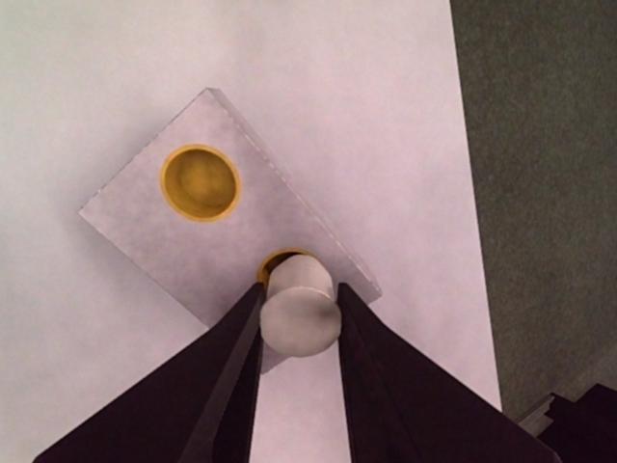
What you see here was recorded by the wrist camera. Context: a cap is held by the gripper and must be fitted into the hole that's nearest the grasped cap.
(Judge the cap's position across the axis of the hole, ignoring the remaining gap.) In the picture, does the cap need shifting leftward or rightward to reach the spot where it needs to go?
It needs shifting leftward.
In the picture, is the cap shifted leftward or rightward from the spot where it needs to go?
It's shifted rightward.
